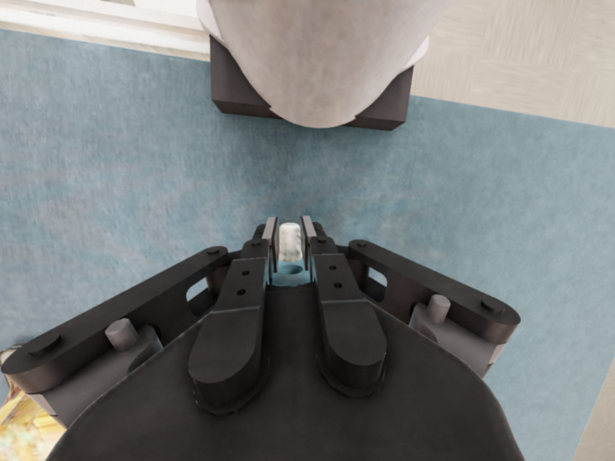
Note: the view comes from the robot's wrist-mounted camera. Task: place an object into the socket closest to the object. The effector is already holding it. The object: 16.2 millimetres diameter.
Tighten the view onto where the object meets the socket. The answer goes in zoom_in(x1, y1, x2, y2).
zoom_in(240, 210, 340, 310)
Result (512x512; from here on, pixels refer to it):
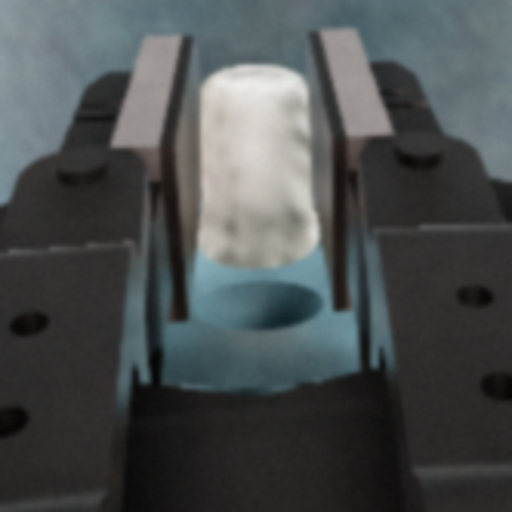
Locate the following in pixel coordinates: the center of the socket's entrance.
(259, 304)
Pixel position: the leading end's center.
(258, 240)
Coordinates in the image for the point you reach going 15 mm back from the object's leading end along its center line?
(255, 137)
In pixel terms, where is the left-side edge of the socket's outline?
(194, 307)
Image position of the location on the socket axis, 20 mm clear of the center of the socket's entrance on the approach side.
(256, 162)
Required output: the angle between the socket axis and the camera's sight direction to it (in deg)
68 deg
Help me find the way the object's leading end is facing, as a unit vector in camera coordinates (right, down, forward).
[-0.01, 0.94, 0.33]
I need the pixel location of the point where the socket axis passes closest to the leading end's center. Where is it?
(258, 241)
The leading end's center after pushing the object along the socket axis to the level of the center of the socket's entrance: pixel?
(260, 303)
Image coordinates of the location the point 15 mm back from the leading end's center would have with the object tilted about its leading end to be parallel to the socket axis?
(256, 132)
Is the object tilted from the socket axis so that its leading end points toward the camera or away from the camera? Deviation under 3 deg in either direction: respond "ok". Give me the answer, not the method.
away
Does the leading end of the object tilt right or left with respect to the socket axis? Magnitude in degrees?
0 deg
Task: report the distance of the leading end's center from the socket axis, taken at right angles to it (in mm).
0 mm
